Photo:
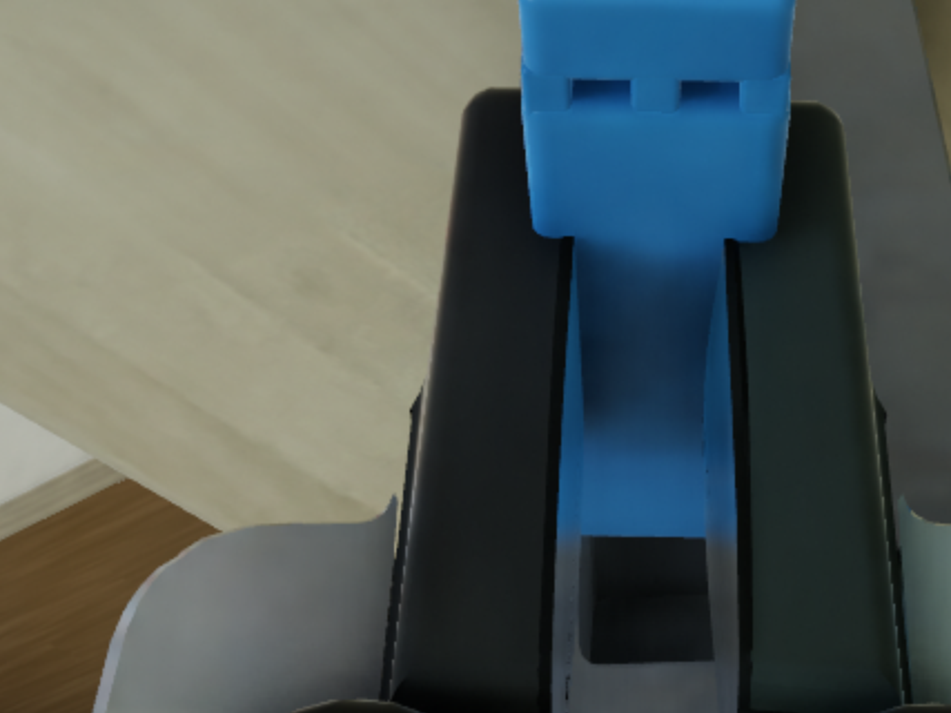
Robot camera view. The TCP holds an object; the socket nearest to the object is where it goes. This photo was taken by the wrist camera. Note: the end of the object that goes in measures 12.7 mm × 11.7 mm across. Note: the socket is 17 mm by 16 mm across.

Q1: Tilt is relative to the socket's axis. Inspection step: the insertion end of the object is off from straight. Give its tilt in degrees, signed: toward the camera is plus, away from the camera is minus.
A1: -10°
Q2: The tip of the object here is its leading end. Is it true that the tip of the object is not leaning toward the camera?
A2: Yes
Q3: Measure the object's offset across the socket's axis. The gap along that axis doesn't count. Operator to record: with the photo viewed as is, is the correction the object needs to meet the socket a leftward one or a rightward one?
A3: Rightward
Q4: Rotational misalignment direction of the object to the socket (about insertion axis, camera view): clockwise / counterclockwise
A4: clockwise
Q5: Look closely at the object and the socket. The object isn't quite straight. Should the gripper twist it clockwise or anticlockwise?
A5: anticlockwise
